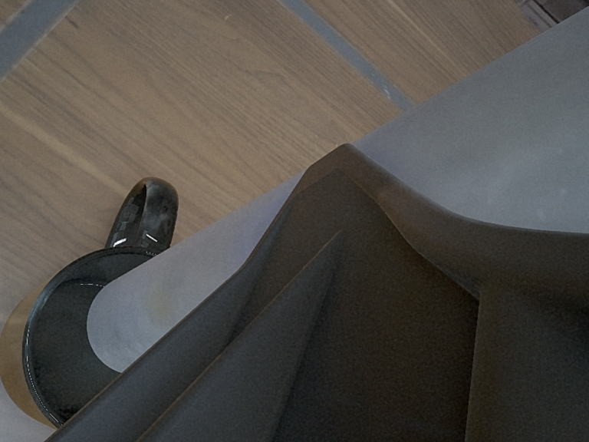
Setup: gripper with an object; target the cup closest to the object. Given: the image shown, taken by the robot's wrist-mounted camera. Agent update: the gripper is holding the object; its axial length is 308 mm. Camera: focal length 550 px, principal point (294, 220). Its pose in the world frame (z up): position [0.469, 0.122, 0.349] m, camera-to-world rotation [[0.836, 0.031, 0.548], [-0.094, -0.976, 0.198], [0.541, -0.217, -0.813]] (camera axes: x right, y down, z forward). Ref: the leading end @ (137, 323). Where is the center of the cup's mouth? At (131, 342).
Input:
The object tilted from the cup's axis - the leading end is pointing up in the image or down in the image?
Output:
down
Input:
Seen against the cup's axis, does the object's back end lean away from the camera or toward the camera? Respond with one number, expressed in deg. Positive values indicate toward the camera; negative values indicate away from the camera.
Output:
-1.0
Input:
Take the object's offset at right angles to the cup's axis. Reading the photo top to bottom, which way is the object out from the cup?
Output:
Toward the top
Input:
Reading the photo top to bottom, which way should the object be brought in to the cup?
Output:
Toward the bottom
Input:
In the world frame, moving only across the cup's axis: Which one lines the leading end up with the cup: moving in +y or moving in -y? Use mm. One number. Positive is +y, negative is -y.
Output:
-8.1
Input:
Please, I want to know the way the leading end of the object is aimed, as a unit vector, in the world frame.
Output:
[-0.02, -0.03, -1.00]
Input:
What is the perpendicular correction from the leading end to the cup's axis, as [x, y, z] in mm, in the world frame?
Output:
[-1.6, -8.1, 0.0]
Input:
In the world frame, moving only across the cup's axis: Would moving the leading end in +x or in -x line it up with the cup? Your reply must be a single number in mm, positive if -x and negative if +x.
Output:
1.6
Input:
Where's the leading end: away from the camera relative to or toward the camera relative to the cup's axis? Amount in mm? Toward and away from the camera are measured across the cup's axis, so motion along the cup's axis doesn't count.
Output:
away, 2.3 mm
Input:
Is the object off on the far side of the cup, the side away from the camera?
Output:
Yes
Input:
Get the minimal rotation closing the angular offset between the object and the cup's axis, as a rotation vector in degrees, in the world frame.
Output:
[2, -1, 0]
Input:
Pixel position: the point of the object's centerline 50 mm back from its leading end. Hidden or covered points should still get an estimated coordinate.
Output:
(179, 310)
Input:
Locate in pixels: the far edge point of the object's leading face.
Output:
(183, 316)
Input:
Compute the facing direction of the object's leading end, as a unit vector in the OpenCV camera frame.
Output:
[-0.55, 0.25, 0.80]
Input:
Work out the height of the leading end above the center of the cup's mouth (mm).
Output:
4.8 mm
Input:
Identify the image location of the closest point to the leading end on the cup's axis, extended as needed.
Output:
(134, 341)
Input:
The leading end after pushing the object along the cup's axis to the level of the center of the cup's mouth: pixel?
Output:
(134, 324)
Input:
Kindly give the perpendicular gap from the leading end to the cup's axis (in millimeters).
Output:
8.3 mm
